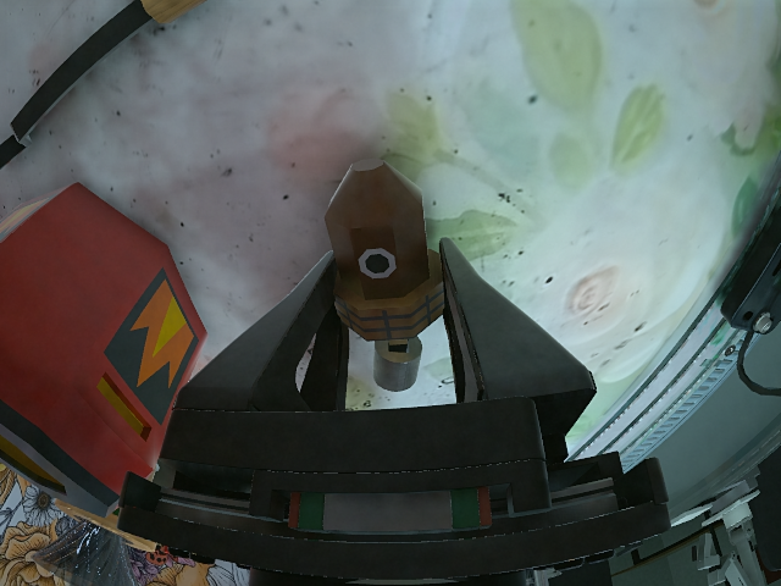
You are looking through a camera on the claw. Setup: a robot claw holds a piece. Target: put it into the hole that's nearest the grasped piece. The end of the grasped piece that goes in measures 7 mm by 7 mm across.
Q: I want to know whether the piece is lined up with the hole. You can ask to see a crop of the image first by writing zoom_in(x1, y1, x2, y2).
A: zoom_in(320, 250, 450, 380)
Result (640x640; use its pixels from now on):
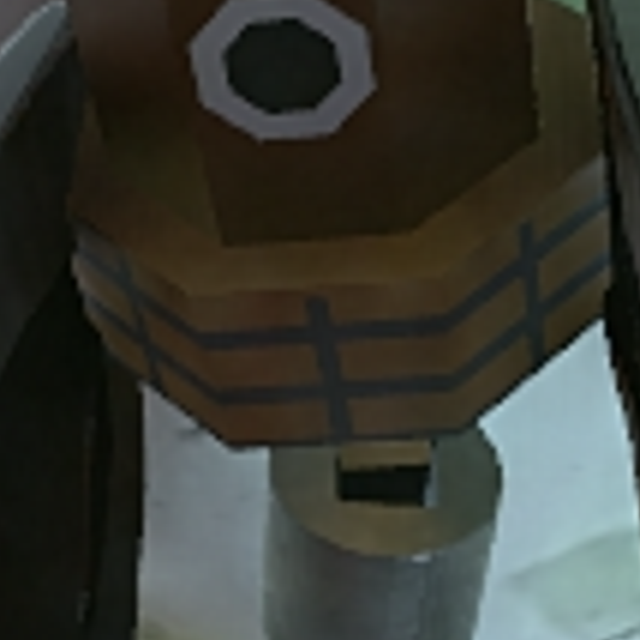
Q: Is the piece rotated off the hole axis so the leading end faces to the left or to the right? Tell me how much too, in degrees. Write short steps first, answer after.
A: Leading end at (387, 435)
30 mm back along its center line: (333, 135)
If it were straight, that would be at (426, 123)
The difference has a component of 90.8 px to the left
At about 14.68 px/mm, that's 90.8 / 14.68 = 6.2 mm
Its back end leans asin(6.2 / 30) = 12° that way, so its leading end points to the right
=> Right, 12 degrees
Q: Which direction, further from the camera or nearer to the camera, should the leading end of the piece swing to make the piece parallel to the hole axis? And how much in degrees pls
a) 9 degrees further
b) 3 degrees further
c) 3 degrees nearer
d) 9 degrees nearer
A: c
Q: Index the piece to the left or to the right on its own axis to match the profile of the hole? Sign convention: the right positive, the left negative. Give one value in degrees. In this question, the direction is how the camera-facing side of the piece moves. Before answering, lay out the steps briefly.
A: Across its leading end, its midline runs from (343, 438) to (431, 432)
Matched to the hole, that would run from (343, 439) to (431, 430)
So it's rolled about 2° to the left
=> 2
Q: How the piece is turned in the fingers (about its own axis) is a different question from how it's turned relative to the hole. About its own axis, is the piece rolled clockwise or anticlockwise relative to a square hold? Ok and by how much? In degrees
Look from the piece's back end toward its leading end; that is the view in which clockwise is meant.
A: Clockwise, 1 degree
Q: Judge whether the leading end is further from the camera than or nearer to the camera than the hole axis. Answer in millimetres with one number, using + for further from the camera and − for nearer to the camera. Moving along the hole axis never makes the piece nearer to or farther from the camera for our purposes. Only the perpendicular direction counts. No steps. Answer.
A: 2.0
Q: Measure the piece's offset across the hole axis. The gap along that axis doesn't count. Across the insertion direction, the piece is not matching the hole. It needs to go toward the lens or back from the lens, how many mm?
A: Toward the lens, 2.0 mm.
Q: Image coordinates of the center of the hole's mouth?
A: (386, 467)
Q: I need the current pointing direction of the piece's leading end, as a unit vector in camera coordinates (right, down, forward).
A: [0.14, 0.75, 0.64]
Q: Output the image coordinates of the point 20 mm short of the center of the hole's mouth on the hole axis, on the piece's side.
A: (411, 272)
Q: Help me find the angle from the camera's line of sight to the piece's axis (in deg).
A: 43 degrees
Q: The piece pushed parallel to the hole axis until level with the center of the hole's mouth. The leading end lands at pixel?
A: (385, 448)
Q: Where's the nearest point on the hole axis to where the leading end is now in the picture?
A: (388, 453)
